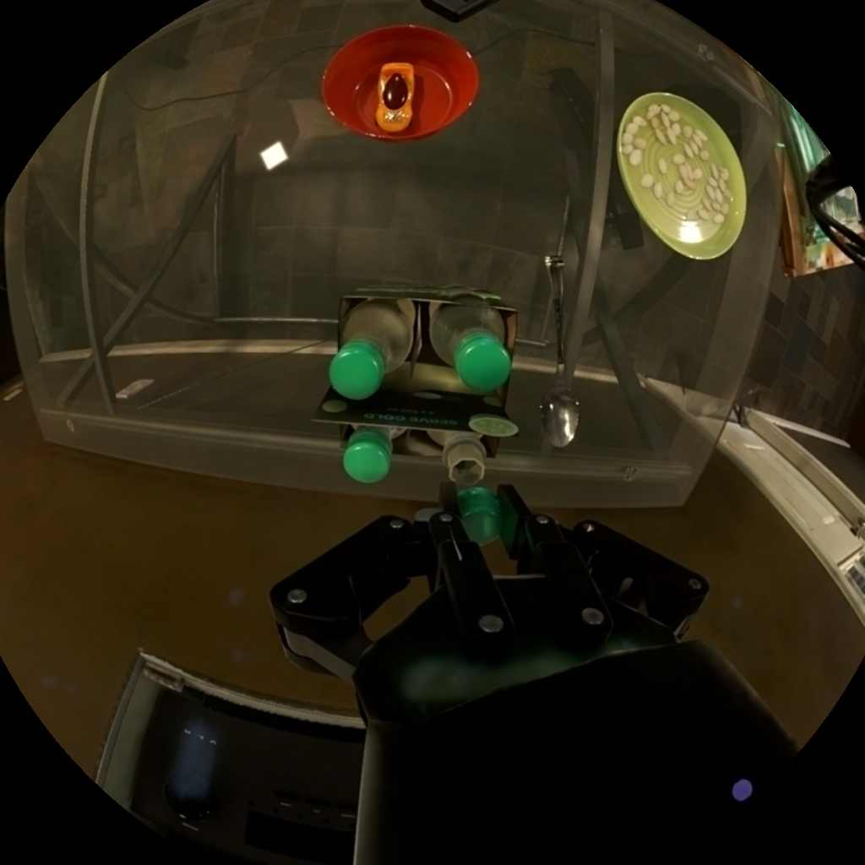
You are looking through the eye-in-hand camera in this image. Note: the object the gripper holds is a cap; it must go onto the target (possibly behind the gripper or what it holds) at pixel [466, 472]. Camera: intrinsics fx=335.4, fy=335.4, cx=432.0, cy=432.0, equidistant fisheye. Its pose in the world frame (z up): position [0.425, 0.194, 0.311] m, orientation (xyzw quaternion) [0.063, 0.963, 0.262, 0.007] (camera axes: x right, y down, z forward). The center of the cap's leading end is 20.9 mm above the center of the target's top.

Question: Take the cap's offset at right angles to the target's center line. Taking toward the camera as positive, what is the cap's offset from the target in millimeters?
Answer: -6.1 mm
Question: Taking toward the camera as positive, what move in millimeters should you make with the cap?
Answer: 6.1 mm
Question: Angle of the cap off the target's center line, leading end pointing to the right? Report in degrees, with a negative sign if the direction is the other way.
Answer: 0
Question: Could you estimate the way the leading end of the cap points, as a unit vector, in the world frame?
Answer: [0.00, 0.03, -1.00]
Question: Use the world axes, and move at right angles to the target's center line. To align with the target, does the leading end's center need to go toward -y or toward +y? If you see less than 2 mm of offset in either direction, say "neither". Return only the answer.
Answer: -y
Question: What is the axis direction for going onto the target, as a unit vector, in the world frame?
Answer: [0.00, 0.00, -1.00]
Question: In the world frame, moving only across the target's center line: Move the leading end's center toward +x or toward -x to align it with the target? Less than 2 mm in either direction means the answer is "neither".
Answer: neither
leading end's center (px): [473, 506]
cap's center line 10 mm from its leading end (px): [476, 519]
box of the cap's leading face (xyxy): [449, 486, 498, 523]
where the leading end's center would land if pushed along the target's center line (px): [469, 480]
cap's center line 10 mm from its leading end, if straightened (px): [476, 519]
